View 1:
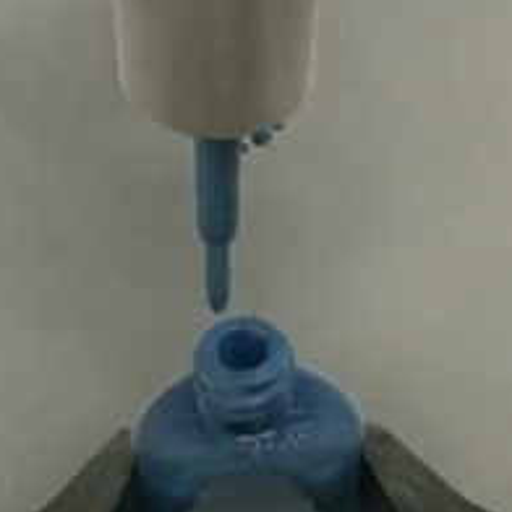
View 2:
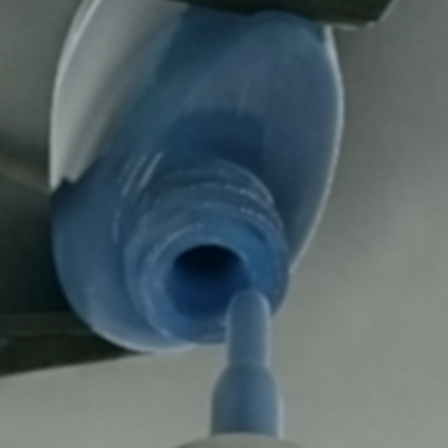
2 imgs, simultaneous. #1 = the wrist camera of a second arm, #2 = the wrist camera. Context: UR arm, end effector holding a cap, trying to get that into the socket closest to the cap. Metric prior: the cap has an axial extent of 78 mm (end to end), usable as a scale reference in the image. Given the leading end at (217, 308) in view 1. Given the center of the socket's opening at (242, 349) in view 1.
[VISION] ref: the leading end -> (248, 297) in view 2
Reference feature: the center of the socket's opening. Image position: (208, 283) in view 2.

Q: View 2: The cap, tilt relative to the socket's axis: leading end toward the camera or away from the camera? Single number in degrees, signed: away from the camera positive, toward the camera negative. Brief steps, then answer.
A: If it were straight, the cap would be seen about 26° from end-on
It's seen about 27° from end-on
Its tail end leans 27 - 26 = 1° away from the camera, so its leading end points toward the camera
Answer: -1
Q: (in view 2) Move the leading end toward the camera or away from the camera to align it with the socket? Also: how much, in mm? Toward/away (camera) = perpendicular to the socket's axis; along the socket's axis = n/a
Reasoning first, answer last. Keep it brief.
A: View 2: leading end at (248, 297), socket at (208, 283)
View 1: leading end at (217, 308), socket at (242, 349)
Let g be the gap along the axis, d the offset away from view 2's camera, and s the offset to the right in view 2
s ≈ 2.9 mm
In view 2 it looks 1.3 mm out along the axis: 0.43 g + 0.9 d - 0.02 s = 1.3
In view 1 it looks -2.8 mm across the axis (right is positive): 0.82 d - 0.57 s = -2.8
Solving: g = 6.1 mm, d = -1.4 mm
Answer: 1.4 mm away
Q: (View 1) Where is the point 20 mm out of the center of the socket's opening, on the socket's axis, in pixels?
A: (238, 233)
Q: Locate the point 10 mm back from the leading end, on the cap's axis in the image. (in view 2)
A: (247, 361)
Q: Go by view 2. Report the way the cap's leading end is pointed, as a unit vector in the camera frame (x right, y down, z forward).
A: [-0.03, -0.53, 0.85]
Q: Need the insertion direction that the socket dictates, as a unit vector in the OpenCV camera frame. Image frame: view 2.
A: [-0.09, -0.52, 0.85]
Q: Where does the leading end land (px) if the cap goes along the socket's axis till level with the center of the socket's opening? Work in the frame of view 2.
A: (244, 263)
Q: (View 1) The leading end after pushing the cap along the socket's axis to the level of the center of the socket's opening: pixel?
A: (219, 339)
